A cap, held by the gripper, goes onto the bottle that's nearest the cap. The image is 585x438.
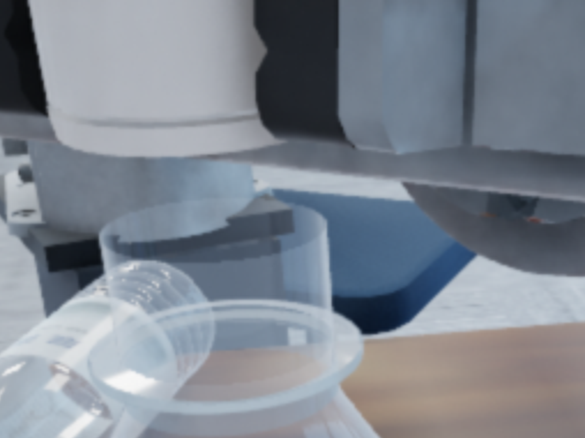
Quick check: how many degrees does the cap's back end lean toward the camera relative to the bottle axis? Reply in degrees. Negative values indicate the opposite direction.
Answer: 1

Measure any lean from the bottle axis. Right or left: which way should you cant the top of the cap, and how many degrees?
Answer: Right, 2 degrees

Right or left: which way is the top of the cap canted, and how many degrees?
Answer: Left, 2 degrees
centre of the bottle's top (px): (228, 341)
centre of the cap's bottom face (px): (199, 122)
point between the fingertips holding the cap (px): (121, 41)
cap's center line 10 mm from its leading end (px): (185, 29)
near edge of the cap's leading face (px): (203, 155)
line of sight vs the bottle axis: 68°
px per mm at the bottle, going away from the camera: 3.0
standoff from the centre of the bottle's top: 2.68 cm
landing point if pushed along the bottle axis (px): (224, 341)
